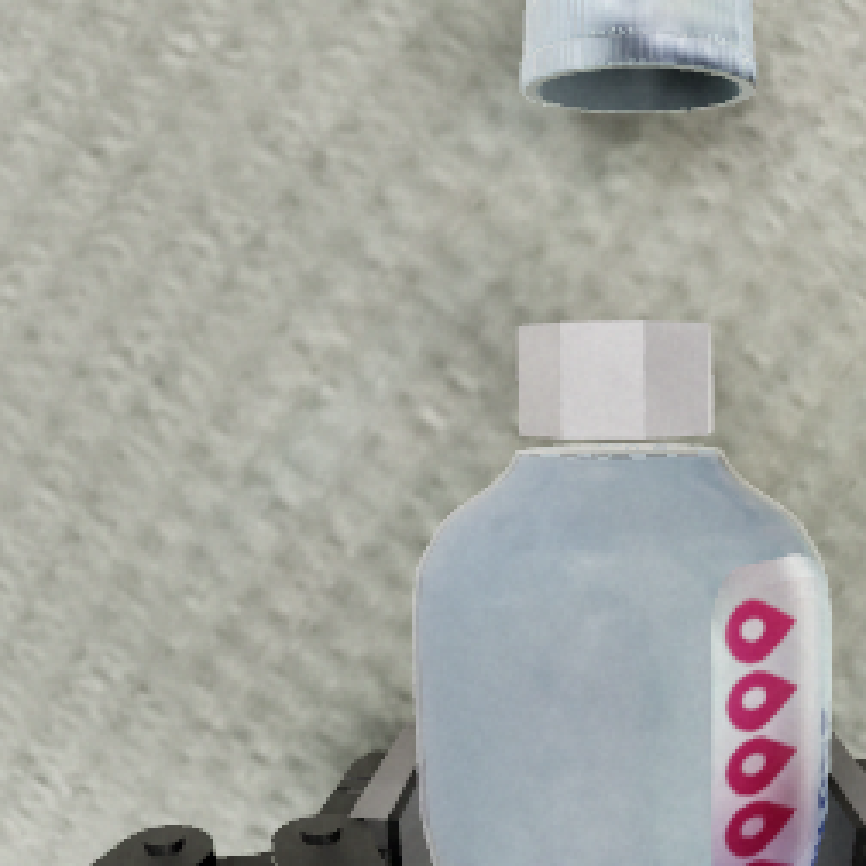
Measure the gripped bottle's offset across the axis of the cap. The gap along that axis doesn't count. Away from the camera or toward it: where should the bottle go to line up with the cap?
Away from it
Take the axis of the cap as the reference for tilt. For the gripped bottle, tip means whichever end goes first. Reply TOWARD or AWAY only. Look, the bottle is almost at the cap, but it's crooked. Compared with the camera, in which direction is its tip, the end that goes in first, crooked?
AWAY
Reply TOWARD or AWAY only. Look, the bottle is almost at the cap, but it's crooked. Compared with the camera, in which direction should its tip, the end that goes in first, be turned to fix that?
TOWARD
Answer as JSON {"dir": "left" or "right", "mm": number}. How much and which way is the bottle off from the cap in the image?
{"dir": "left", "mm": 3}
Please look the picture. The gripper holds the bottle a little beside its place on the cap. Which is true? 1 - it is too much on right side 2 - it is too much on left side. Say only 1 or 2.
2
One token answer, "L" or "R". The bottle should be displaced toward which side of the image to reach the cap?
R
